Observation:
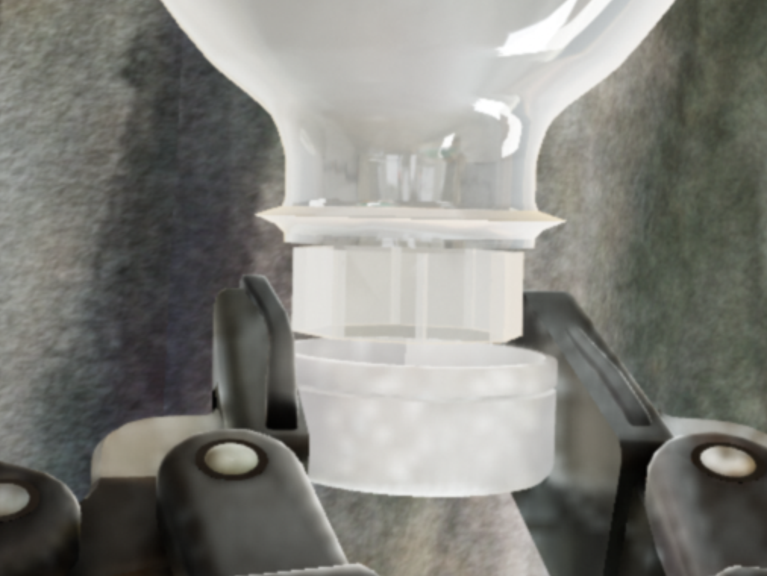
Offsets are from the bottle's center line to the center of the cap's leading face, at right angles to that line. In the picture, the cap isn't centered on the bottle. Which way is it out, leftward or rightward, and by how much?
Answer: Rightward, 1 mm

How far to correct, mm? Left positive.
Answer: 1 mm
